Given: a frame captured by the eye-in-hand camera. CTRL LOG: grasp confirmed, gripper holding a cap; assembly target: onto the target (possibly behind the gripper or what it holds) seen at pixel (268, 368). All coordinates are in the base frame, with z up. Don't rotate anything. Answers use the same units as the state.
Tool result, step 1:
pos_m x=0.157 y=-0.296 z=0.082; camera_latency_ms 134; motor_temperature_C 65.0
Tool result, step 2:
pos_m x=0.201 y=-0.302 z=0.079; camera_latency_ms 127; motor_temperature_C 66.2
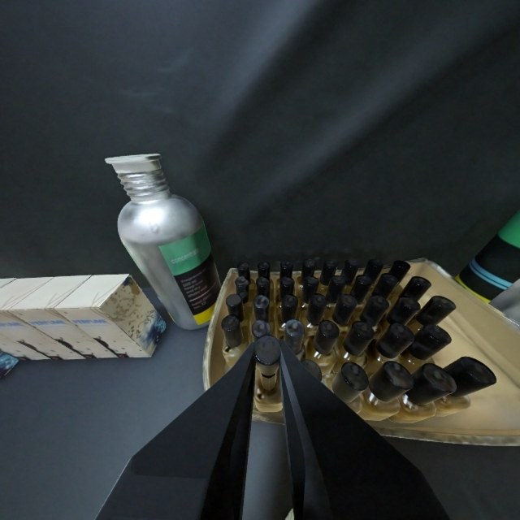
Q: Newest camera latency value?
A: 127 ms
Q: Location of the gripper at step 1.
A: x=0.157 y=-0.296 z=0.082
